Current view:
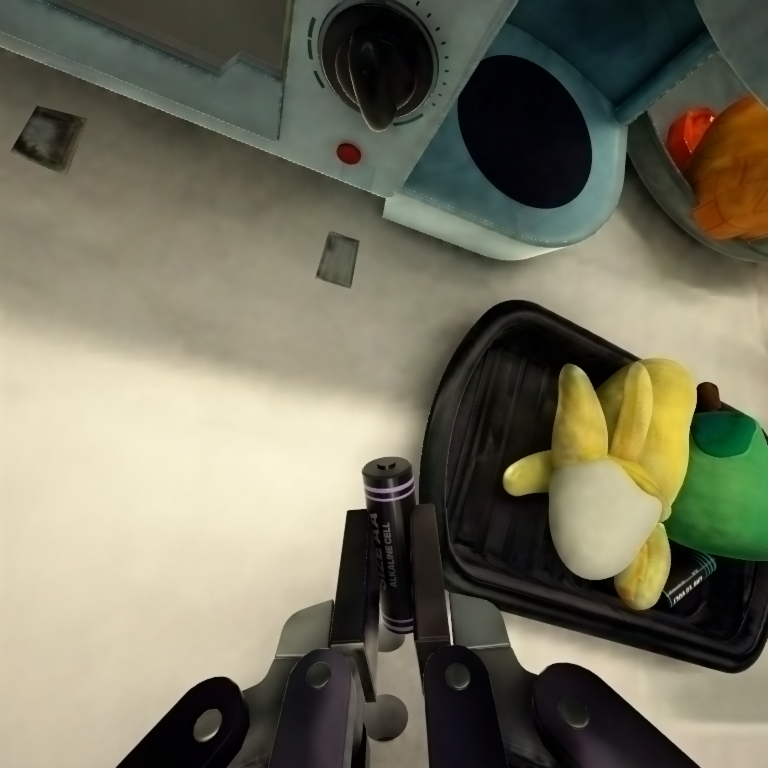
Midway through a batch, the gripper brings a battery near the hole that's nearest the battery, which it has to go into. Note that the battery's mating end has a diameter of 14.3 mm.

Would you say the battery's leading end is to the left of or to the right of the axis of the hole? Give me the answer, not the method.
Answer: right

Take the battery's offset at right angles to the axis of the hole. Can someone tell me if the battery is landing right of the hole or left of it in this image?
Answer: It's landing right of it.

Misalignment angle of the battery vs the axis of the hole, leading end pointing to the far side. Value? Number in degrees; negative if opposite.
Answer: 4.4

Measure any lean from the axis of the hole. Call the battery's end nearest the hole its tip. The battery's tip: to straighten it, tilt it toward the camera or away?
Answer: Toward, by 4.4°.

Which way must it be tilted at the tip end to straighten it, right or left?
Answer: left

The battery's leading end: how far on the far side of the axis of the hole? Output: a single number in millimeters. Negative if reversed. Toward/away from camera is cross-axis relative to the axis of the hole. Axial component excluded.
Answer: 0.3
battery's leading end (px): (404, 616)
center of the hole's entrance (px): (384, 716)
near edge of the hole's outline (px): (384, 741)
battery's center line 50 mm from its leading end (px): (385, 463)
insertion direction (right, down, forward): [0.06, 0.99, 0.13]
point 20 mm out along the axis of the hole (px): (379, 659)
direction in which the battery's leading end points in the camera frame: [0.12, 0.97, 0.21]
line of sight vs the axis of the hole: 42.2°
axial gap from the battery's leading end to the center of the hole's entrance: 33.4 mm
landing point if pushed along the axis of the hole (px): (410, 713)
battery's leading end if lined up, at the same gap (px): (377, 619)
